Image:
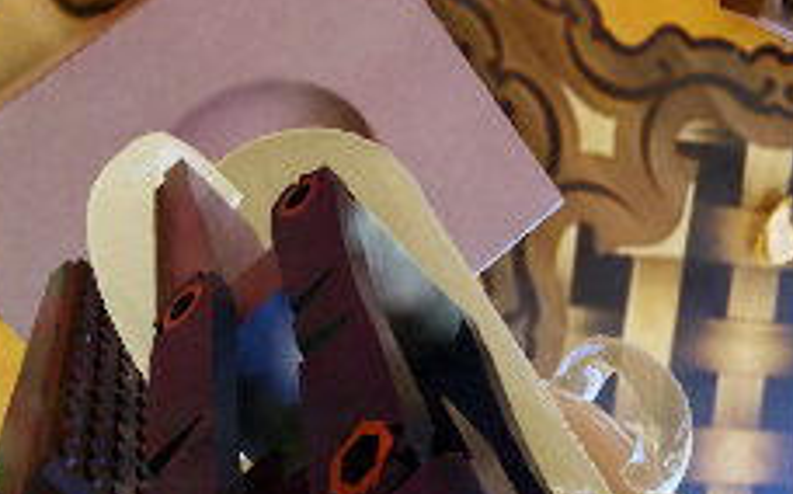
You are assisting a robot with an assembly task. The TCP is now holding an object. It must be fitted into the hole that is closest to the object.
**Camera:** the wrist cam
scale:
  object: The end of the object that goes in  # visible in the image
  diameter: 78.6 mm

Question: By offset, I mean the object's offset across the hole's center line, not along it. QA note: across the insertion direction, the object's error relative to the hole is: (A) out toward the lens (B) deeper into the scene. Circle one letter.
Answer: B
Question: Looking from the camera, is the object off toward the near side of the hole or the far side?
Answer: Far side
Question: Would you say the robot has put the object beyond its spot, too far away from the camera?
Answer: Yes
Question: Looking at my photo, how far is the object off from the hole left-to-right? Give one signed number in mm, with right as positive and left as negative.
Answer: +4 mm
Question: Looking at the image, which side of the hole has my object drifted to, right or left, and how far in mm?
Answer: Right, 4 mm
